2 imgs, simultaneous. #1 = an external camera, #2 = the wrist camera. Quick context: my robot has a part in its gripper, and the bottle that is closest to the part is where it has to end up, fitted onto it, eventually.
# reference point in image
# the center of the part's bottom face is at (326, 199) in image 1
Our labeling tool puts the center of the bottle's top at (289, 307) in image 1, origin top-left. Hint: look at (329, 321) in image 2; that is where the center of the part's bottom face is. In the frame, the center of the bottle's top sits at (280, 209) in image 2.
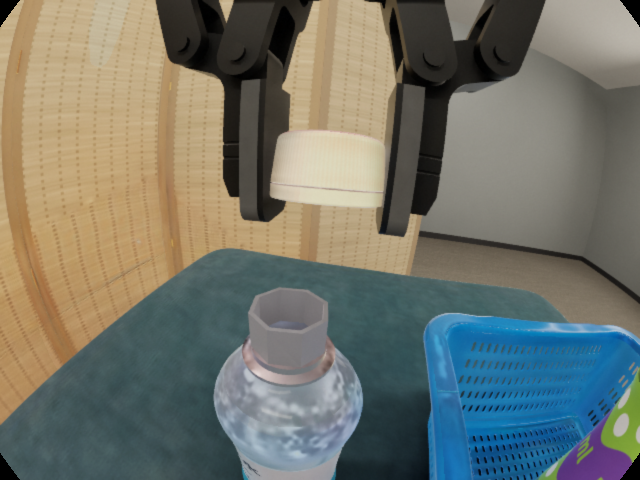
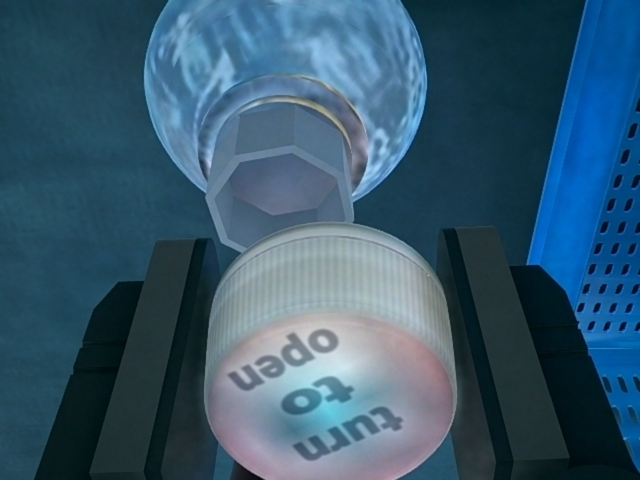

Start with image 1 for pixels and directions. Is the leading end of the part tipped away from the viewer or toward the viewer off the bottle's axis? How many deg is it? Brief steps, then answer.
If it were straight, the part would be seen about 79° from end-on
It's seen about 85° from end-on
Its rear end leans 85 - 79 = 6° away from the viewer, so its leading end points toward the viewer
So: Toward, 6 degrees
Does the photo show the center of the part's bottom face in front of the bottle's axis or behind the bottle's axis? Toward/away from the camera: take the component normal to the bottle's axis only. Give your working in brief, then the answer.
Image 1: leading end at (326, 199), bottle at (289, 307)
Image 2: leading end at (329, 321), bottle at (280, 209)
Let g be the gap along the axis, d the offset away from image 1's camera, and s the offset to the right in image 1
s ≈ 8.6 mm
In image 1 it looks 29.2 mm out along the axis: 0.82 g + 0.57 d - 0.04 s = 29.2
In image 2 it looks 14.5 mm out along the axis: 0.58 g - 0.78 d - 0.24 s = 14.5
Solving: g = 33.5 mm, d = 3.7 mm
So: Behind
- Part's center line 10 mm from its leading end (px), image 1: (329, 163)
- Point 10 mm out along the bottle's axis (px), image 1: (290, 279)
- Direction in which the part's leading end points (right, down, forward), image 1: [-0.08, 0.97, 0.24]
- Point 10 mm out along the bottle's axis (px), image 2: (278, 245)
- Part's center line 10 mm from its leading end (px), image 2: (330, 372)
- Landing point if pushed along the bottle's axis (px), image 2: (325, 181)
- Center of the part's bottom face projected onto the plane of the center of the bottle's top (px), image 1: (317, 303)
